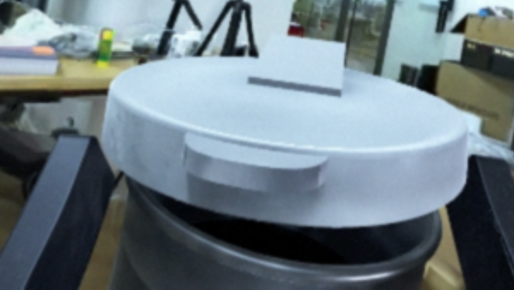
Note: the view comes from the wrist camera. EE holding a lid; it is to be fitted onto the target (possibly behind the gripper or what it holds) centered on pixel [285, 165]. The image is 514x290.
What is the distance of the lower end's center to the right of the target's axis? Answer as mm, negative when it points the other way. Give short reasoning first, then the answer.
Lower end at [286, 135], target at [285, 165]
Gap along the axis ≈ 10.3 mm
Pushed straight on, it lands at [278, 175]
Its miss has a component of 5.8 px to the left
Scale that way ≈ 3.74 px/mm
Offset = 5.8 / 3.74 = 1.6 mm
Answer: -1.6
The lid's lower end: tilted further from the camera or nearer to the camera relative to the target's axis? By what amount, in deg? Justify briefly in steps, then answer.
If it were straight, the lid would be seen about 71° from end-on
It's seen about 71° from end-on
Its top leans 71 - 71 = 0°
Answer: 0°
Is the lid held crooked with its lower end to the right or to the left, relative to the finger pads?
left
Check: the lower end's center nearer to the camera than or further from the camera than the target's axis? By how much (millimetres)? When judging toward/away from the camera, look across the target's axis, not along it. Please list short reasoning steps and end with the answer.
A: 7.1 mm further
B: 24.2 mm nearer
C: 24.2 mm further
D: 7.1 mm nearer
Lower end at [286, 135], target at [285, 165]
Gap along the axis ≈ 10.3 mm
Pushed straight on, it lands at [278, 175]
Its miss has a component of 11.5 px nearer to the camera
Scale that way ≈ 1.61 px/mm
Offset = 11.5 / 1.61 = 7.1 mm
Answer: D
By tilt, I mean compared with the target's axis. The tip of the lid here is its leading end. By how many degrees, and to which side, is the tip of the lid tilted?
5° to the right
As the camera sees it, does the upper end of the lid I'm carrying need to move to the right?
Yes
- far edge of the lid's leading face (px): [295, 96]
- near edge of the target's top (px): [267, 264]
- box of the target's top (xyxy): [126, 112, 441, 274]
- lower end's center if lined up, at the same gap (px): [293, 128]
